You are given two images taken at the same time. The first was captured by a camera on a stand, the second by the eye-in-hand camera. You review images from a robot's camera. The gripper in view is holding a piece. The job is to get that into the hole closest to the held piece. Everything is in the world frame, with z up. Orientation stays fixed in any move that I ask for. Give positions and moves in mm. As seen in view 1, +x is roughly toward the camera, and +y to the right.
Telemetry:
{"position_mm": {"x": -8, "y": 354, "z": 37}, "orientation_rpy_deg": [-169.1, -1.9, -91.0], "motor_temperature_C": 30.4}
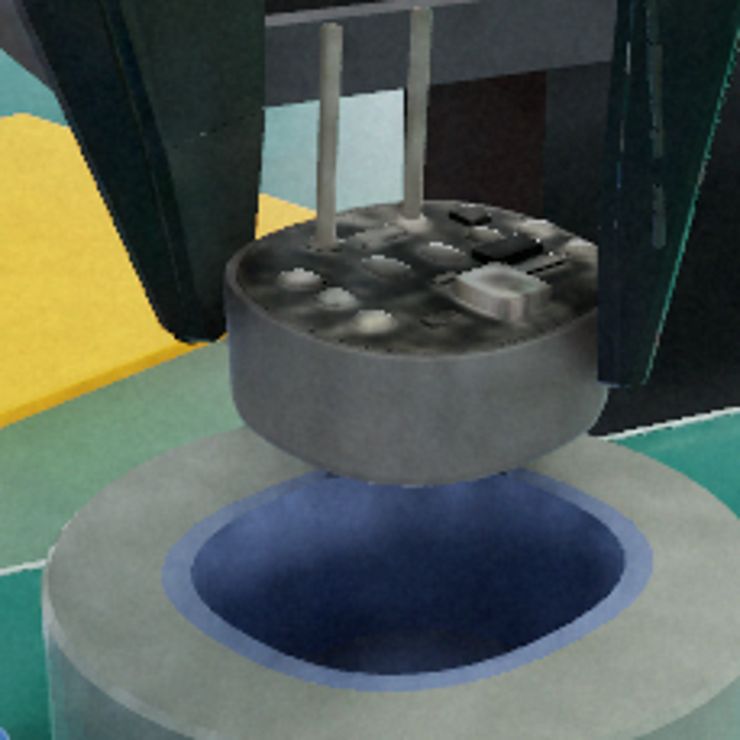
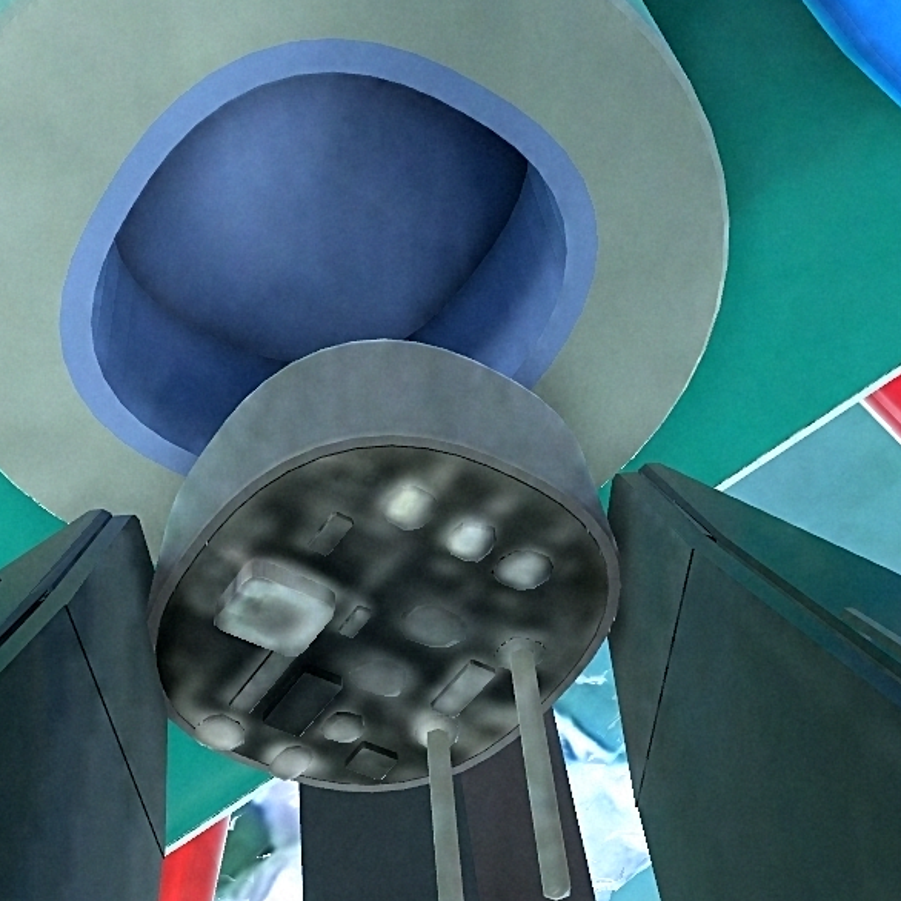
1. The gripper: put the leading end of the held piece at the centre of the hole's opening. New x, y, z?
{"x": 4, "y": 355, "z": 31}
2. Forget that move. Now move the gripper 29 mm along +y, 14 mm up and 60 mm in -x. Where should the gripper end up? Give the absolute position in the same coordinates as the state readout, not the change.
{"x": -68, "y": 383, "z": 51}
